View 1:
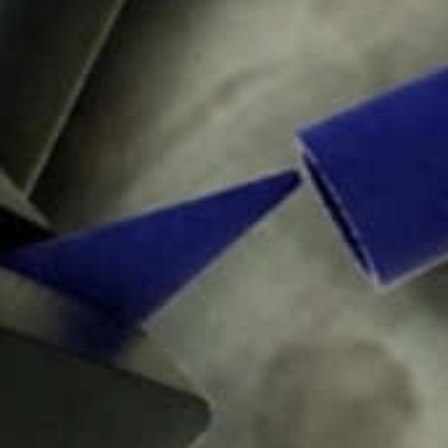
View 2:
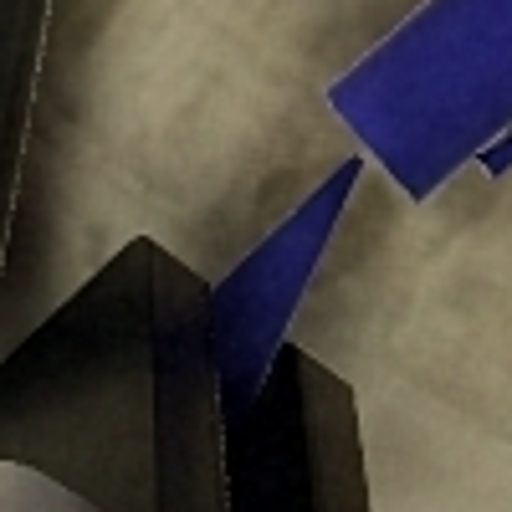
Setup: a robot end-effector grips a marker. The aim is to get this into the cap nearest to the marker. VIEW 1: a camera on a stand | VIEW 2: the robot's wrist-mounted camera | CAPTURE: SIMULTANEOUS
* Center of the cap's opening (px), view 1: x=337, y=215
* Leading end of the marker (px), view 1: x=299, y=175
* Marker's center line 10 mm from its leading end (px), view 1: x=168, y=248
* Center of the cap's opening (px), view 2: x=369, y=148
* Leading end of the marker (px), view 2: x=359, y=157
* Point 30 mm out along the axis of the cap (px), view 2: x=87, y=397
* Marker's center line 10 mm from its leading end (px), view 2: x=284, y=261
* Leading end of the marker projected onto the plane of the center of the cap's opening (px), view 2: x=369, y=147
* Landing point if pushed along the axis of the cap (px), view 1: x=314, y=168
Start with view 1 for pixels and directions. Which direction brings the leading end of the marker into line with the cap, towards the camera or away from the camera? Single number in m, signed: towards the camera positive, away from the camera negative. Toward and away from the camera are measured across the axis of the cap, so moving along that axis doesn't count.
-0.001
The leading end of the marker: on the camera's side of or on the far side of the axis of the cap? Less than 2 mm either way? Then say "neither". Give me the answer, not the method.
neither
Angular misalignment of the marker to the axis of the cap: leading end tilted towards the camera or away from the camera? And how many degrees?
Away, 12°
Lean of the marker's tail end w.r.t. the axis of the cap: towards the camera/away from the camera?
Towards
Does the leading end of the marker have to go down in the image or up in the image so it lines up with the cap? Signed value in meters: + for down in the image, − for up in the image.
0.003
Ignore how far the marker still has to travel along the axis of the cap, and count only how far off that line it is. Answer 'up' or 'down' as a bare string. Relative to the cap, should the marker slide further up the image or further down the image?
down
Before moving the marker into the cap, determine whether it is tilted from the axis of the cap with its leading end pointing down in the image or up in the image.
Up
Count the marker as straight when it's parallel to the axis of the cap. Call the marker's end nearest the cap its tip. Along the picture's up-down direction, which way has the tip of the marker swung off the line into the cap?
Upward
